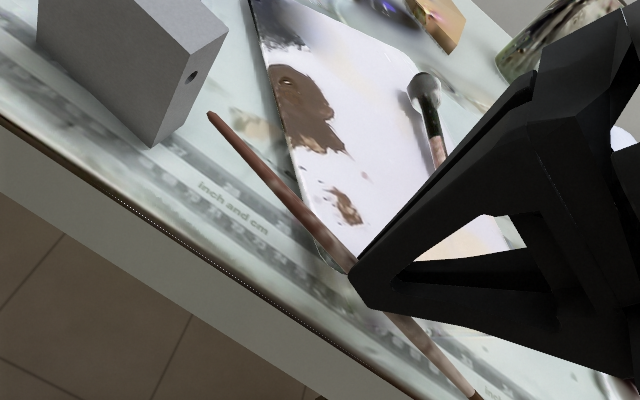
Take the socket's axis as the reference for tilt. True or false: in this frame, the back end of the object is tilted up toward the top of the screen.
False
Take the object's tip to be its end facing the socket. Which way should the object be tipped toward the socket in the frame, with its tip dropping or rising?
dropping
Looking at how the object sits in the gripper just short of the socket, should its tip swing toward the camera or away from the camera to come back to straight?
Its tip should swing 4° away from the camera.
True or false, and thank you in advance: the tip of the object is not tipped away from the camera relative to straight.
True
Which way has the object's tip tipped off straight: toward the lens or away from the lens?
Toward the lens, by 4°.
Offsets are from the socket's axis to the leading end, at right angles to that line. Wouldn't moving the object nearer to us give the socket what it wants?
No
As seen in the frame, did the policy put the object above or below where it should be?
Below
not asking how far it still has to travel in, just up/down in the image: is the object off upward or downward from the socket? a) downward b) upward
a
